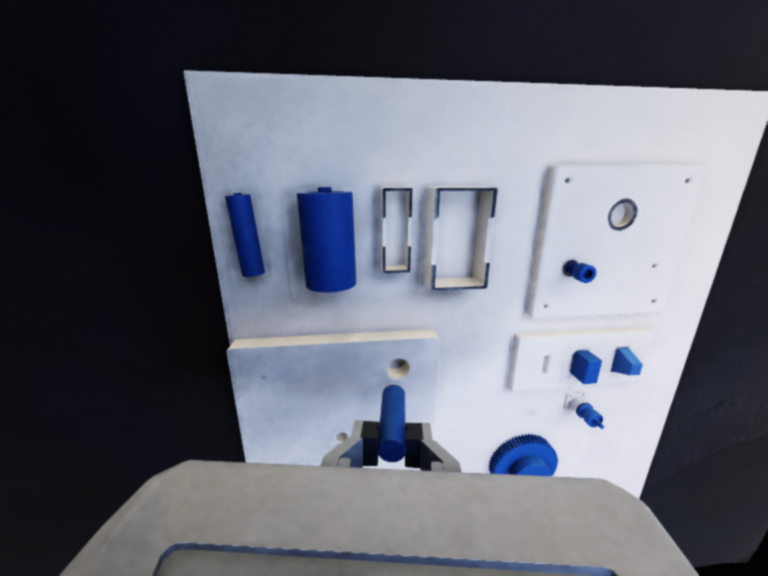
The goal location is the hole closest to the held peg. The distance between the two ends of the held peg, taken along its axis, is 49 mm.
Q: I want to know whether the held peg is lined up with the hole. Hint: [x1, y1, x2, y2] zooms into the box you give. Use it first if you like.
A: [300, 320, 460, 480]
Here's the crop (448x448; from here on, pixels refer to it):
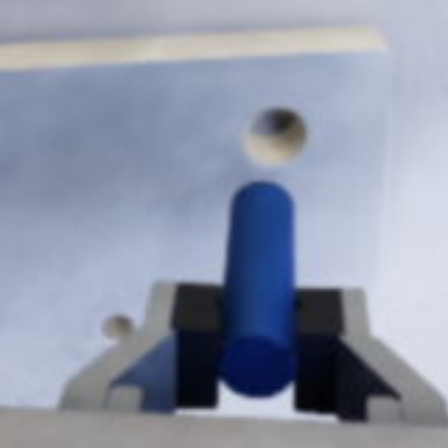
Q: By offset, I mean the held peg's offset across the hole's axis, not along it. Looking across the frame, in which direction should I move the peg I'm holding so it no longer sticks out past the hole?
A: To the right.
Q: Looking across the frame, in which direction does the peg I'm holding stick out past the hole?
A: To the left.
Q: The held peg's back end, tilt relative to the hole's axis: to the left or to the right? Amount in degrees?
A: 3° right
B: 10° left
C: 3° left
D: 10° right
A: B
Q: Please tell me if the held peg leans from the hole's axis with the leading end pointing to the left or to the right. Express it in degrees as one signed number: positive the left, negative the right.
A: -10
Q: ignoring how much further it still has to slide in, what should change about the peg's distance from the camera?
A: make it closer
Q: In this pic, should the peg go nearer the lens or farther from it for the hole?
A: Nearer
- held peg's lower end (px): (262,207)
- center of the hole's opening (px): (274,136)
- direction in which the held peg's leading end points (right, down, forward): [0.05, -0.33, 0.94]
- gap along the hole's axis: 21.6 mm
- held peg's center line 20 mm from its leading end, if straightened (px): (275,263)
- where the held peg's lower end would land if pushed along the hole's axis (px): (250,156)
